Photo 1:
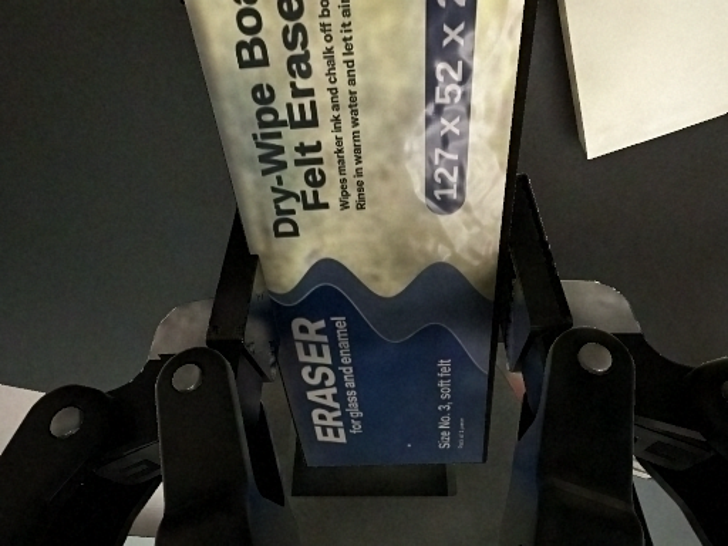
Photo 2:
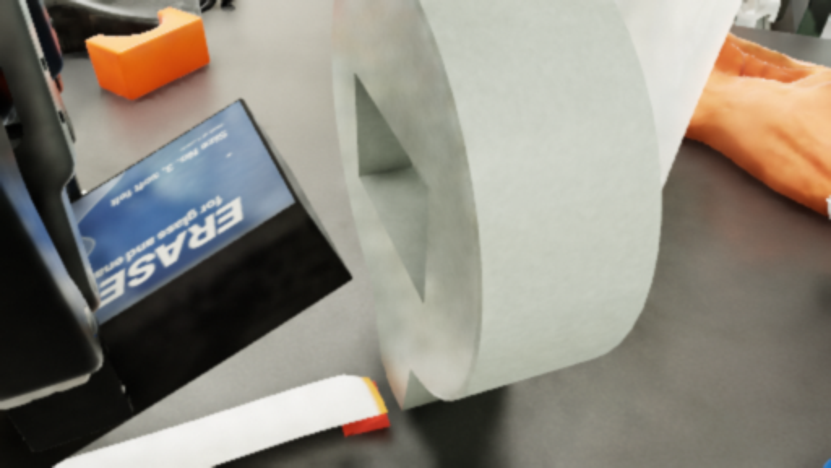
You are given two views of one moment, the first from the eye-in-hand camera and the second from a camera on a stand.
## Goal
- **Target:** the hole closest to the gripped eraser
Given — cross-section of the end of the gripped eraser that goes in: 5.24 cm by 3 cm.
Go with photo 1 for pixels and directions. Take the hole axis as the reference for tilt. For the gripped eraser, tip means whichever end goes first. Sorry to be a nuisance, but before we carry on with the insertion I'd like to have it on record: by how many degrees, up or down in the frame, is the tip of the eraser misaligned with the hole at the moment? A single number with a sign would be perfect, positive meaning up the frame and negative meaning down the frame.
-22°
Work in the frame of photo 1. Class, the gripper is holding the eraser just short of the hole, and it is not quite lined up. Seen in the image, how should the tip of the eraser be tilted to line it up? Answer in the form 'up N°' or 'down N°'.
up 22°
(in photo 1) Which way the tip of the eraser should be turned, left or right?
It should be turned to the left.
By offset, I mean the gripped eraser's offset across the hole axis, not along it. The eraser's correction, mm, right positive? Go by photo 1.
-7 mm
